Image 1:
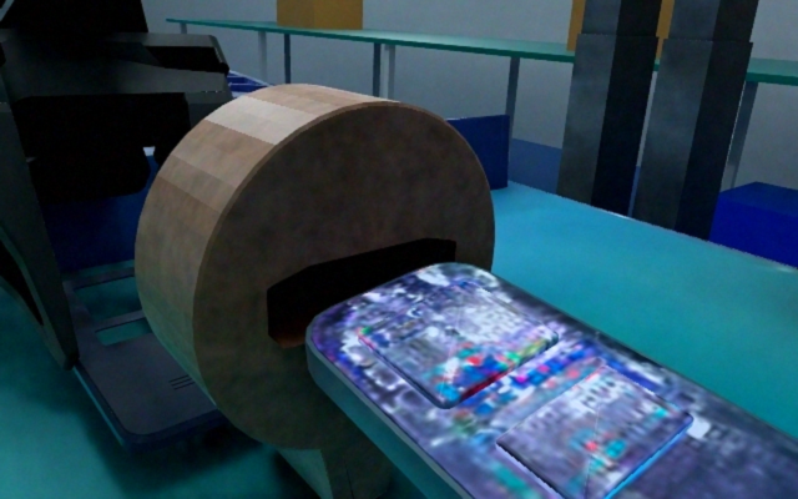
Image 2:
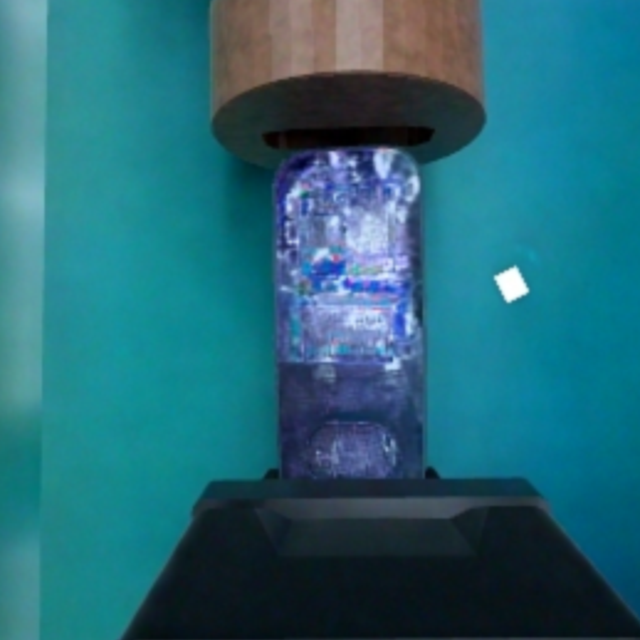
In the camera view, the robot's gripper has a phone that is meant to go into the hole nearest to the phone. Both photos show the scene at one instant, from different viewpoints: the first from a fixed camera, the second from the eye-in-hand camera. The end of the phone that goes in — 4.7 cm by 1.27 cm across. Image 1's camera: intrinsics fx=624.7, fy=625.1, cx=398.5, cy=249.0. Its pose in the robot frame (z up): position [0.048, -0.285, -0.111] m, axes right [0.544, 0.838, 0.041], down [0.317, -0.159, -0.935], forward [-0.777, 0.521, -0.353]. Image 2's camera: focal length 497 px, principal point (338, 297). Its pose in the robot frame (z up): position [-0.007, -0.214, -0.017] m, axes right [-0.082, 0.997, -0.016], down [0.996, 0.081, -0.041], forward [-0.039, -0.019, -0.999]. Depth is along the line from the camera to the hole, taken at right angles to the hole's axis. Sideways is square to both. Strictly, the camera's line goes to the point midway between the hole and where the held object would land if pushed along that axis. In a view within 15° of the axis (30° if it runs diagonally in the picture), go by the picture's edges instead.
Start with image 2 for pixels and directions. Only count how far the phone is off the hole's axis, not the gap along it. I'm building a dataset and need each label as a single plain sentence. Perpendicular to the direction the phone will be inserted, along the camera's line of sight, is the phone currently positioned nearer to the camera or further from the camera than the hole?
It is positioned further from the camera.
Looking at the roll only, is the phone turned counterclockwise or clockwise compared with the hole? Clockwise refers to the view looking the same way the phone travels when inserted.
Counterclockwise
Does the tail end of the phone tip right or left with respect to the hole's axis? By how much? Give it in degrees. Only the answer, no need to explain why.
Left, 1°
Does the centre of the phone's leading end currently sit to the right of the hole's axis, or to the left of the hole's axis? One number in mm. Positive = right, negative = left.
-0.3
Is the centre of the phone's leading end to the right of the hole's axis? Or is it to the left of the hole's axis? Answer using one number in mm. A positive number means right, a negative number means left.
-0.3
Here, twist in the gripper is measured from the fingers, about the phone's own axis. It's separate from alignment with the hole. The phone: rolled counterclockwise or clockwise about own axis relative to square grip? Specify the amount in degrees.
Counterclockwise, 9°
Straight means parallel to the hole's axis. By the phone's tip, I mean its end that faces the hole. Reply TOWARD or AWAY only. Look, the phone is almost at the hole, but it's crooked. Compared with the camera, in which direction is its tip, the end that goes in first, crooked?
TOWARD
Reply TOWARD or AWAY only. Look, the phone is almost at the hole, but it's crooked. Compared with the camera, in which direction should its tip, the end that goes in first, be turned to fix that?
AWAY
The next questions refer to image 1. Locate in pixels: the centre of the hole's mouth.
(371, 287)
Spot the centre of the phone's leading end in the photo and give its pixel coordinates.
(377, 301)
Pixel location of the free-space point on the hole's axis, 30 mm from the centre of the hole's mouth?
(465, 340)
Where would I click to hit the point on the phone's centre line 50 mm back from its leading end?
(555, 429)
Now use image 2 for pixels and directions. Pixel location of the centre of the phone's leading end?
(347, 150)
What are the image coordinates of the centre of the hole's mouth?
(347, 138)
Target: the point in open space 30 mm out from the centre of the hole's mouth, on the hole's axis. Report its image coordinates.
(350, 235)
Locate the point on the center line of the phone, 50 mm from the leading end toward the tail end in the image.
(349, 309)
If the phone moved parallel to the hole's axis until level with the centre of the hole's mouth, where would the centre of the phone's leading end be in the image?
(347, 141)
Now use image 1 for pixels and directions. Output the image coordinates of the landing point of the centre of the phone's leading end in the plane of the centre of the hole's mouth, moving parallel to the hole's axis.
(370, 297)
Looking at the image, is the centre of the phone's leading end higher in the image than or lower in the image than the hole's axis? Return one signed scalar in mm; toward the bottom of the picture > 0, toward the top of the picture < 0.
2.0
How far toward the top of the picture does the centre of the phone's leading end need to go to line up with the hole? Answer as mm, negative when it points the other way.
2.0
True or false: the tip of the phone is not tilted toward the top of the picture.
False
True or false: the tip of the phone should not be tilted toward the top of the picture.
True
